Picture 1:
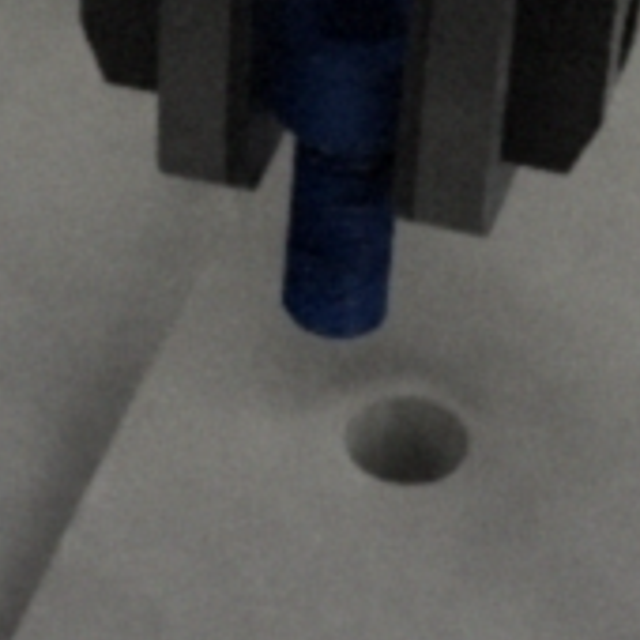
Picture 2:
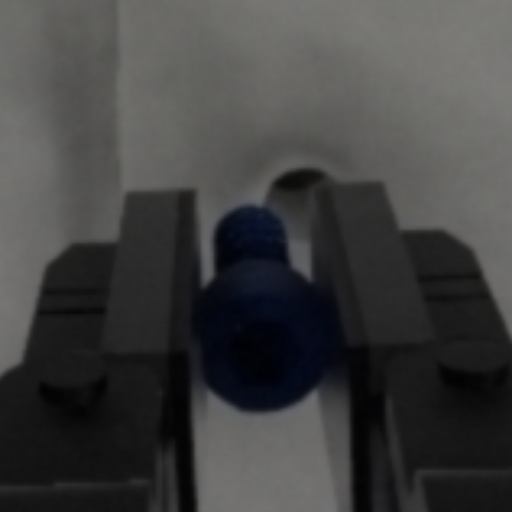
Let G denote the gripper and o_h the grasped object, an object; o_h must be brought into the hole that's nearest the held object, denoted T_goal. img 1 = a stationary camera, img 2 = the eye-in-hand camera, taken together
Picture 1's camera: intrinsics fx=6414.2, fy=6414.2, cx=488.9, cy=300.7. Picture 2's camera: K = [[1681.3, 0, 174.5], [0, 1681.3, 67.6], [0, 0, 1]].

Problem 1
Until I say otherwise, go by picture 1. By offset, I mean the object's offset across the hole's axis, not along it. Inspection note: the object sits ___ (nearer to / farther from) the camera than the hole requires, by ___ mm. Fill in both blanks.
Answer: Farther from, 3.0 mm
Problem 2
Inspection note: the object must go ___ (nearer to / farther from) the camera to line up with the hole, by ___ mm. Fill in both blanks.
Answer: Nearer to, 3.0 mm
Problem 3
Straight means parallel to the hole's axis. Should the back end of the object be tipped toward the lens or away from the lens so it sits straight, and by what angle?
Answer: Toward the lens, 5°
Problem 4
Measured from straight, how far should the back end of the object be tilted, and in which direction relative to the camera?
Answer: 5°, toward the camera
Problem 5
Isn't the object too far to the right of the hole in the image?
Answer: No
